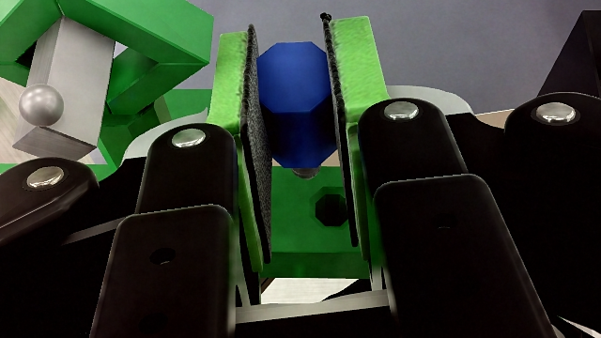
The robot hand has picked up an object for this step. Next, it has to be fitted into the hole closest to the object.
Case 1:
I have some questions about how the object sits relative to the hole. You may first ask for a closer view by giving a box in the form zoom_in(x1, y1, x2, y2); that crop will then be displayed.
zoom_in(210, 80, 420, 290)
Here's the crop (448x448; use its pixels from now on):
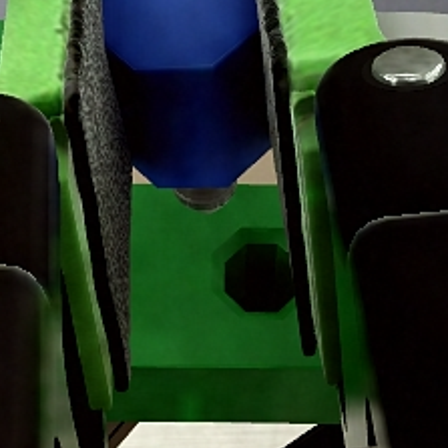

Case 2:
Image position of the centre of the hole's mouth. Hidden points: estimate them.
[262, 272]

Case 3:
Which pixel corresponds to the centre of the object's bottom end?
[207, 199]

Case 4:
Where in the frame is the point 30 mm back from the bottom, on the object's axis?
[183, 43]

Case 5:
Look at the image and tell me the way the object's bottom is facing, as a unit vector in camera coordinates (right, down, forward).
[0.08, 0.47, 0.88]

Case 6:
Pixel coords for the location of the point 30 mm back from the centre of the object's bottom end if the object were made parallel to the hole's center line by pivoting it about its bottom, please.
[202, 47]

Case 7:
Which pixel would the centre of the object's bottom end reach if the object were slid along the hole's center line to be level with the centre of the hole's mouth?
[209, 277]

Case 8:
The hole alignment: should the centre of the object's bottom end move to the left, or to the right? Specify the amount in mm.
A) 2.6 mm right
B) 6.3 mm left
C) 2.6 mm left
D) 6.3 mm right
D

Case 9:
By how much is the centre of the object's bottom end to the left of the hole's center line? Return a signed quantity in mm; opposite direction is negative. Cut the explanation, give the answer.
6.3

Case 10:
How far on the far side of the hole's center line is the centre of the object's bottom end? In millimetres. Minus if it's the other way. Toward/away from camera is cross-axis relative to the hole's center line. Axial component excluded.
-0.7

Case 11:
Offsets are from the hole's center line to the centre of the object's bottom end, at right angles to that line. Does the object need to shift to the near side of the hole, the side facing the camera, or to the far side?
far

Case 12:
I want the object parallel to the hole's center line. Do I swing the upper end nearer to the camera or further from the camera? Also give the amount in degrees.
nearer, 1 degree

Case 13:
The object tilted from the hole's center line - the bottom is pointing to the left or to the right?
right
